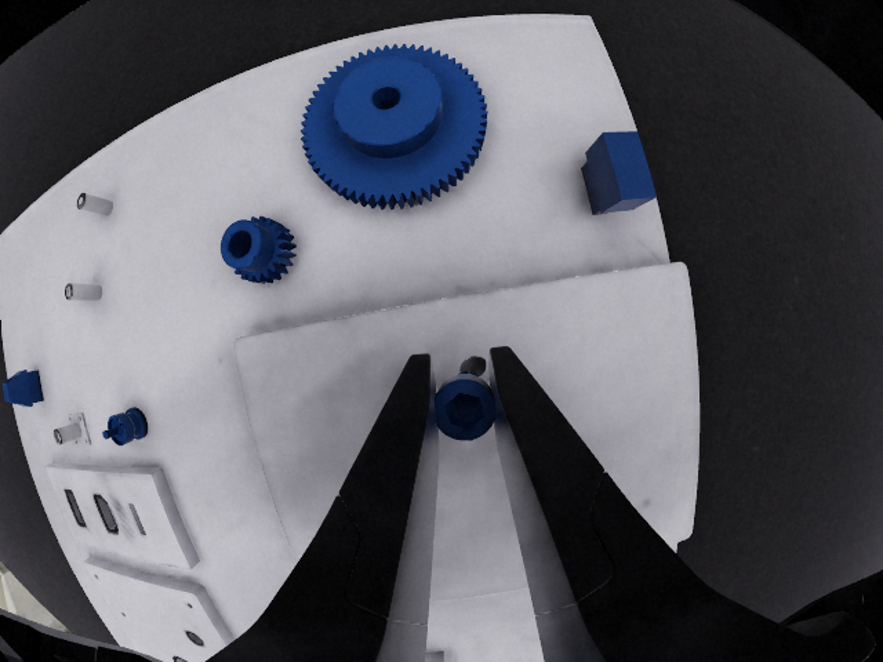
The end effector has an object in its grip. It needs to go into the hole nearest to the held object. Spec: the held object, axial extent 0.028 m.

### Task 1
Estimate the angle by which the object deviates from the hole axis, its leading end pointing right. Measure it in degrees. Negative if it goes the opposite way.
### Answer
4
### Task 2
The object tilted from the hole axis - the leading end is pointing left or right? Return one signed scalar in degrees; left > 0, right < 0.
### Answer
-4
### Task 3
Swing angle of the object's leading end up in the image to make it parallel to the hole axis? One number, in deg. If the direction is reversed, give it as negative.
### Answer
1
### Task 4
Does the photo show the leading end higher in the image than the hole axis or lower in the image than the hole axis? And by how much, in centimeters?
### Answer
Lower, 0.27 cm
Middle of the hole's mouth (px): (475, 371)
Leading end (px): (466, 385)
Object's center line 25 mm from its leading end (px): (464, 407)
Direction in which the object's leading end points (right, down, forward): [0.09, -0.03, 1.00]
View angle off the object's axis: 10 degrees
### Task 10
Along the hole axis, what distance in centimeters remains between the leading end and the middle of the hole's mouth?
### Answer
Unclear when looking along the axis: about 0.00 to 1.10 cm. A look from the side would settle it.
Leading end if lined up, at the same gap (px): (477, 376)
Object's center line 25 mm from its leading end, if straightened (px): (472, 410)
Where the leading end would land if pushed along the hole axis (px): (465, 381)
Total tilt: 4 degrees
